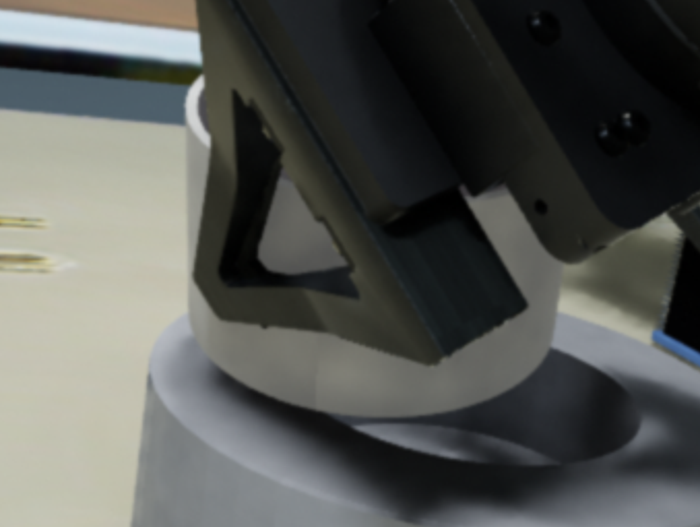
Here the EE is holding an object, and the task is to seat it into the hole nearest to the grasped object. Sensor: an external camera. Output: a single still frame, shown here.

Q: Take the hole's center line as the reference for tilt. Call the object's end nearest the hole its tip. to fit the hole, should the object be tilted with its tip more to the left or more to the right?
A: left

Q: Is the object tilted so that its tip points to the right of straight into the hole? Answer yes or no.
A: yes

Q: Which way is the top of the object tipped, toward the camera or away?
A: toward

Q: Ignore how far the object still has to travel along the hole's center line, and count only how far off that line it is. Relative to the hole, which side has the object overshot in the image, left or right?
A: Left
